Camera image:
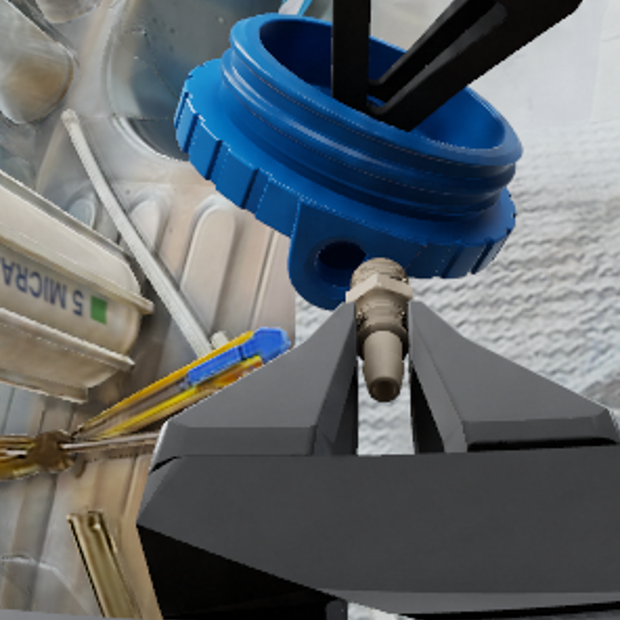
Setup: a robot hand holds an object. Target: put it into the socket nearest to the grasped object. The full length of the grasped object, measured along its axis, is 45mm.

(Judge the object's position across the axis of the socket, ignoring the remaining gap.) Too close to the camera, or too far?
Too close.
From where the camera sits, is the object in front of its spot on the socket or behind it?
in front
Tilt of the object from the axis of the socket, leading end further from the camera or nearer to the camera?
further
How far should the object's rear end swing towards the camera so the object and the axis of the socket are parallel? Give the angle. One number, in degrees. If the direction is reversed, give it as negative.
-7.5
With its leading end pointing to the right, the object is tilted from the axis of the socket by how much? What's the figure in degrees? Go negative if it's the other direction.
1.5
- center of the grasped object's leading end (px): [379, 283]
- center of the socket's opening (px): [342, 268]
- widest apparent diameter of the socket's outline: 68 px
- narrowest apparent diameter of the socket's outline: 57 px
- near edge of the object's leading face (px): [378, 256]
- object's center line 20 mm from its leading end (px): [381, 325]
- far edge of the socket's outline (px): [344, 296]
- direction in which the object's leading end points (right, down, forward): [0.03, -0.47, 0.88]
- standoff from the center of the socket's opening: 1.78 cm
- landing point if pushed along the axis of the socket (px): [376, 244]
